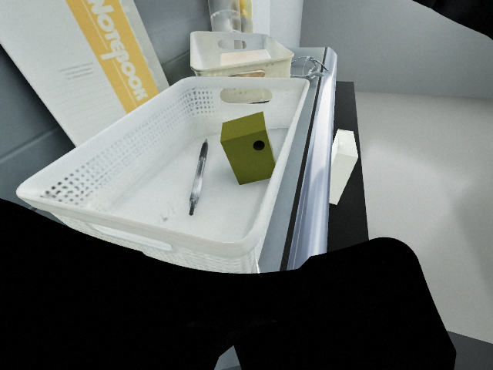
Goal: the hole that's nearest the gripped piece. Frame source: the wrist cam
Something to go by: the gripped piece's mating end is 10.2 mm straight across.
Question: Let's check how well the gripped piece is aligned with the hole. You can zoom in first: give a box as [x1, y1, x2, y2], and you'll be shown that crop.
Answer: [140, 110, 350, 320]
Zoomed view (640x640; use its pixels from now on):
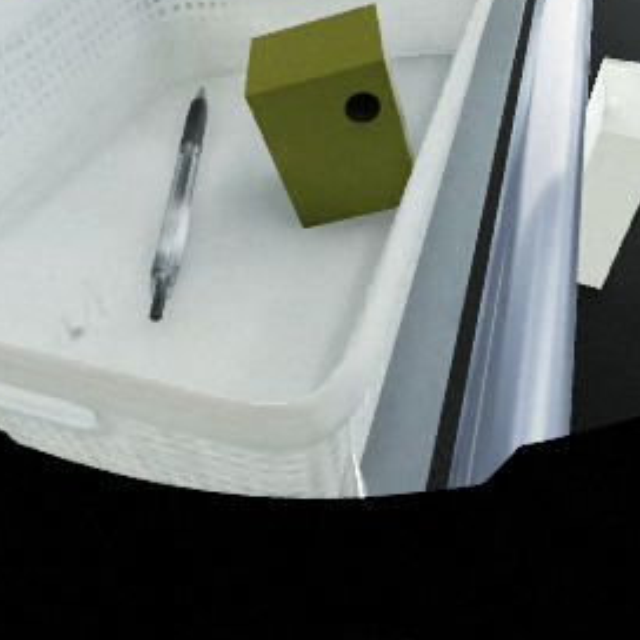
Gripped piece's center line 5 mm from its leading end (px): (352, 477)
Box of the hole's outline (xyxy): [344, 92, 380, 123]
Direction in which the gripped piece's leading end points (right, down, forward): [-0.02, -0.69, 0.72]
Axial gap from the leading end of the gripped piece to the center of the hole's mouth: 116.0 mm
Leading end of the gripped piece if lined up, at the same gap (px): (397, 436)
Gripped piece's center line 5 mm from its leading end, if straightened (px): (352, 477)
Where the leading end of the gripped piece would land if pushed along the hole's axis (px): (334, 126)
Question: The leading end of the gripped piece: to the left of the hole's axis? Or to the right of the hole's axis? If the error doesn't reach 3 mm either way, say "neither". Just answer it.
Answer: Left
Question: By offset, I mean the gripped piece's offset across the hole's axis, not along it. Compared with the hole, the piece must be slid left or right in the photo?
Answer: Right
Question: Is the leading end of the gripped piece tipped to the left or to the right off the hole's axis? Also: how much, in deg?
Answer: Unclear from this view: somewhere between 8° left and 22° right. A closer look or another angle would help.
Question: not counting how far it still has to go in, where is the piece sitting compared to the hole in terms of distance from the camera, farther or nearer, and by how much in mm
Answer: farther, 6.1 mm
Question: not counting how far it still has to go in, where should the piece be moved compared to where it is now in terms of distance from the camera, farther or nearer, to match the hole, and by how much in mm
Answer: nearer, 6.1 mm
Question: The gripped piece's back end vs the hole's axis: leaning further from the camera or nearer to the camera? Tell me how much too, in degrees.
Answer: Hard to tell from this view: probably between 6° nearer and 25° further. A closer look or another angle would help.
